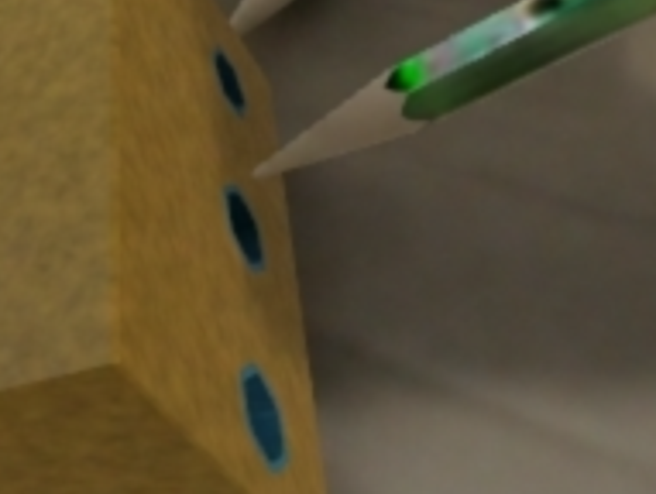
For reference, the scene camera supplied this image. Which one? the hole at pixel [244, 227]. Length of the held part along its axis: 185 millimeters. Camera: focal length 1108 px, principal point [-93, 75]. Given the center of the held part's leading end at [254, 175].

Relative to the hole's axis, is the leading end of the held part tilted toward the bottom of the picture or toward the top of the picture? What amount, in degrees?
Down, 9°
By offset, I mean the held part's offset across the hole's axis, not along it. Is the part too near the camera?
Yes
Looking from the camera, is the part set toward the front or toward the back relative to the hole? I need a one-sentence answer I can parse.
It is set toward the front.
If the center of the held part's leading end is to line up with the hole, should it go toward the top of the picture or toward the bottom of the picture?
Down
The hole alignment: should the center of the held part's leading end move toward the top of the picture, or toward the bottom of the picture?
Down
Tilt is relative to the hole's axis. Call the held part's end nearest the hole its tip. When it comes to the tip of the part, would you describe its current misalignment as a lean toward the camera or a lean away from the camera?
Away
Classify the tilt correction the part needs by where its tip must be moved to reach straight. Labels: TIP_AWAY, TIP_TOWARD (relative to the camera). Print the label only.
TIP_TOWARD
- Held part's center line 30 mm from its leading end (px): [511, 46]
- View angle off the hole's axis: 74°
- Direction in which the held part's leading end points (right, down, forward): [-0.71, 0.48, 0.52]
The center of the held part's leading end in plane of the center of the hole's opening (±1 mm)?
No
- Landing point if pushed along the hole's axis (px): [211, 188]
